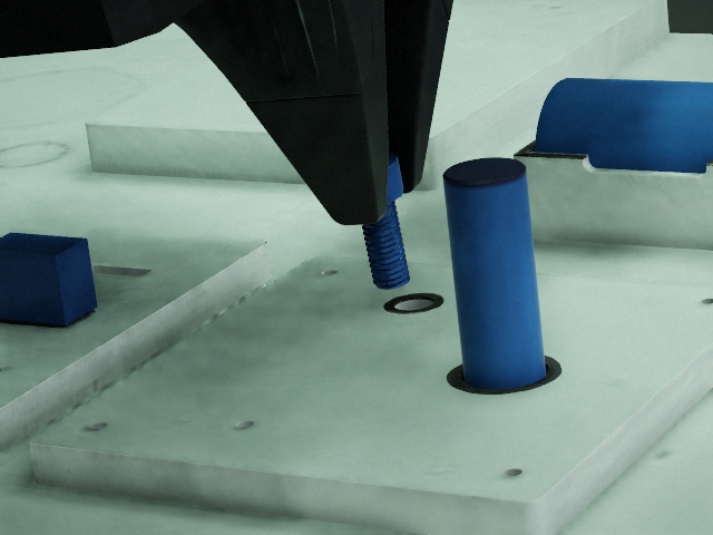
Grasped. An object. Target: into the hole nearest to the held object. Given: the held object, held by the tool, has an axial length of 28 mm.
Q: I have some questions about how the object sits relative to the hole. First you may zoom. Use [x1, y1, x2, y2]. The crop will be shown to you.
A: [320, 150, 490, 320]
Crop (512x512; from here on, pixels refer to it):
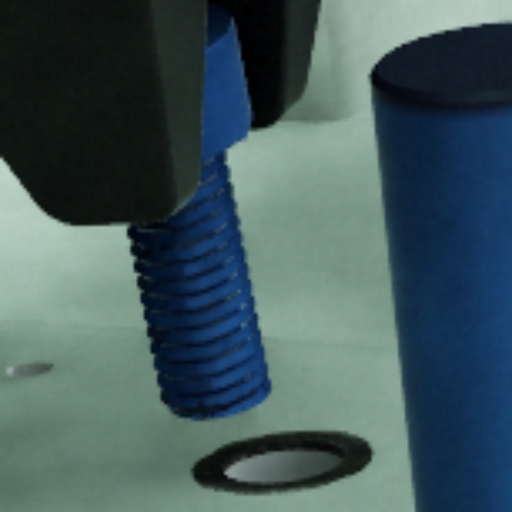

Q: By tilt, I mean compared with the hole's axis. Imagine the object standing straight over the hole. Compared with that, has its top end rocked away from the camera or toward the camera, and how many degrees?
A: Toward the camera, 6 degrees.

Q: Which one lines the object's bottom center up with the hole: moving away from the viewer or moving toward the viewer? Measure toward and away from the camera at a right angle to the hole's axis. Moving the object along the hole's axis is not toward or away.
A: Toward

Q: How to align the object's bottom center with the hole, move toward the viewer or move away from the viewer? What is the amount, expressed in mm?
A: Toward, 2.4 mm

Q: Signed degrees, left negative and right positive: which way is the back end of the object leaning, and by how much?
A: -4°

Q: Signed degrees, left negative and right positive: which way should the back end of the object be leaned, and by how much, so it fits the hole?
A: +4°

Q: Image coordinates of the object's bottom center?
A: (216, 395)

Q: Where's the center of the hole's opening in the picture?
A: (283, 461)

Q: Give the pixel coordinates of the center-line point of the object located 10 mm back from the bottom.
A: (191, 267)

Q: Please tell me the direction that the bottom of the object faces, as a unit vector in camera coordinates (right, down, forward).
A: [0.18, 0.89, 0.41]

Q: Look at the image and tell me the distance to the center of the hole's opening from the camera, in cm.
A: 58.1 cm

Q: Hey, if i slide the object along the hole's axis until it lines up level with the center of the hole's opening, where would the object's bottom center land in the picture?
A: (223, 456)

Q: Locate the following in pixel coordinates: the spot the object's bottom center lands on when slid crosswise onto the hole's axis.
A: (276, 400)

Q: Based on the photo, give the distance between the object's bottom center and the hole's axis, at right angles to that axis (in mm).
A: 4.8 mm

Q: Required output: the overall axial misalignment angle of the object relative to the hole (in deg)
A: 7°
